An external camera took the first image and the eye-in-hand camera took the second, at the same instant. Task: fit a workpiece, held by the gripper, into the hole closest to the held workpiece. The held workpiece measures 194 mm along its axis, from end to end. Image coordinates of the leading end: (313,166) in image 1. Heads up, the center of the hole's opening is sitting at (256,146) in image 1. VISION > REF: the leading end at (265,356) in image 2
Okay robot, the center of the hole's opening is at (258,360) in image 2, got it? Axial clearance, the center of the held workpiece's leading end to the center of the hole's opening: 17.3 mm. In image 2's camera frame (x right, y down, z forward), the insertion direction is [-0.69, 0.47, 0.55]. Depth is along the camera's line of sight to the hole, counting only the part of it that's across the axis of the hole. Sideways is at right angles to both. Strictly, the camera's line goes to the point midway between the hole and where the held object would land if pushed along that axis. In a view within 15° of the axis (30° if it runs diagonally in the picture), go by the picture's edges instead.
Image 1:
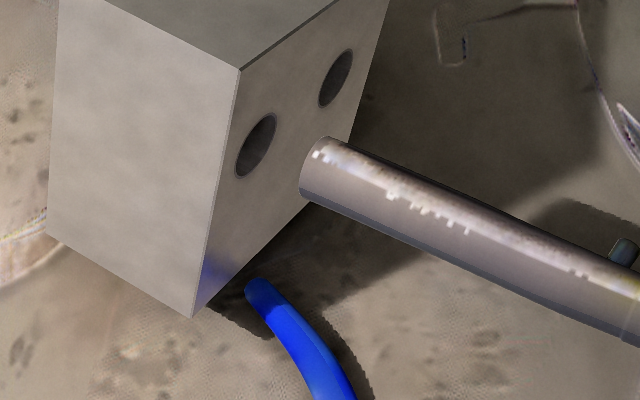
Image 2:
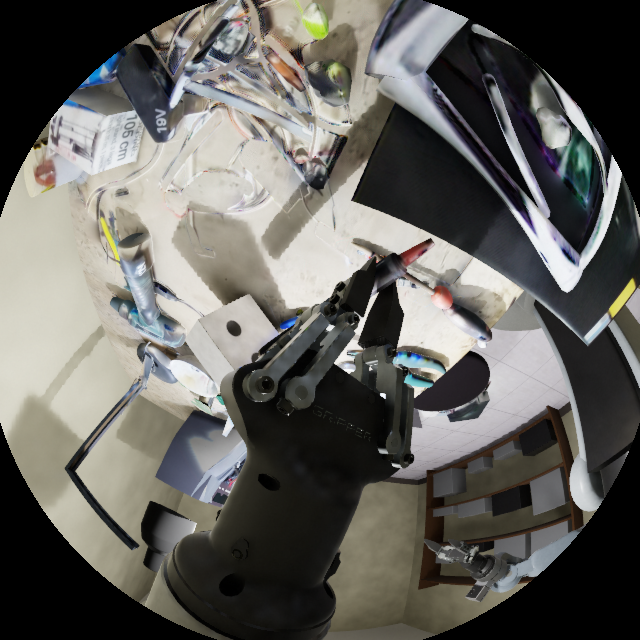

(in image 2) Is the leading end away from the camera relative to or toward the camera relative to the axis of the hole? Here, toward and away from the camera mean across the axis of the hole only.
Toward
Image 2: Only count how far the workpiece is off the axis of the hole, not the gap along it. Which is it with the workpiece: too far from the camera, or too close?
Too close to the camera, 3 mm.
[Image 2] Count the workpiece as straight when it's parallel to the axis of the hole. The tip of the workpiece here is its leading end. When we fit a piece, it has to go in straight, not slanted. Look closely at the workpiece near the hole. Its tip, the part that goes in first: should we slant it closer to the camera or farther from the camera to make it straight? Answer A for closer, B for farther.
A
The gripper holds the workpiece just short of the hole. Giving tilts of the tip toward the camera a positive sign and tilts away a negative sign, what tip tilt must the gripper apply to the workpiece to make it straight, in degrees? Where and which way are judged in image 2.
+5.2°
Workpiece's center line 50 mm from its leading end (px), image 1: (488,241)
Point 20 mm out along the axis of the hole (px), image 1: (319,179)
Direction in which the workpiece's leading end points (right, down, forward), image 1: [-0.87, -0.38, 0.30]
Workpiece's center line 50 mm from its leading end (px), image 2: (291,338)
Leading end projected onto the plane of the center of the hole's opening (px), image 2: (256,361)
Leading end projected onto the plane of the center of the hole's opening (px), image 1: (259,137)
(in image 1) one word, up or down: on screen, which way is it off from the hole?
up
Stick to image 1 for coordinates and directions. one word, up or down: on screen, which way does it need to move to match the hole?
down
